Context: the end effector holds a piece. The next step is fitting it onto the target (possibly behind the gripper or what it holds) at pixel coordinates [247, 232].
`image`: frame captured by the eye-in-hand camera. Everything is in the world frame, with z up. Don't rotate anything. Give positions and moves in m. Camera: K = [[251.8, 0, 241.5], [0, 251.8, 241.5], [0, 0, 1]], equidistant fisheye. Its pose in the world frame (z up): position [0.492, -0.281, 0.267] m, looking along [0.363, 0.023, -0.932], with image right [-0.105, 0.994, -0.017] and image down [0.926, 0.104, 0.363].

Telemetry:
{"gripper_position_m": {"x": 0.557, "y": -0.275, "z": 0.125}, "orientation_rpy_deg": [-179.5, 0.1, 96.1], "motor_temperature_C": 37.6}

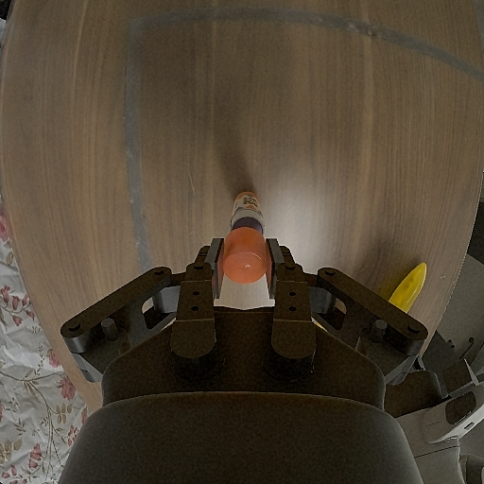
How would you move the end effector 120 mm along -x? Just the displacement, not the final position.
{"x": -0.120, "y": 0.000, "z": 0.000}
